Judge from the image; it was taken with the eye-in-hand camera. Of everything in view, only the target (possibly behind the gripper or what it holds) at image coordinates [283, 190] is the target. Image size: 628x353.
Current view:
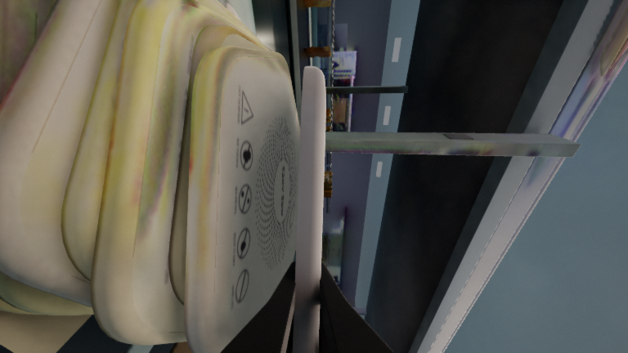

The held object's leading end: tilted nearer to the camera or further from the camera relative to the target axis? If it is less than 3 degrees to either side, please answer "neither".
Nearer
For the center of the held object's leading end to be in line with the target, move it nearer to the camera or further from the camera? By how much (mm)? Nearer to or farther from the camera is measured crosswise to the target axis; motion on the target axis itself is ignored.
Can't tell exactly from this view: somewhere between 3.0 mm nearer and 14.0 mm further. A closer look or another angle would help.
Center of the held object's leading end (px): [303, 206]
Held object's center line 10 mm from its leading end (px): [313, 206]
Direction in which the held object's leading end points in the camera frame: [-1.00, -0.03, -0.03]
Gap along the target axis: 21.3 mm
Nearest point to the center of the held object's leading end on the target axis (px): [304, 191]
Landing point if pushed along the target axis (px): [281, 205]
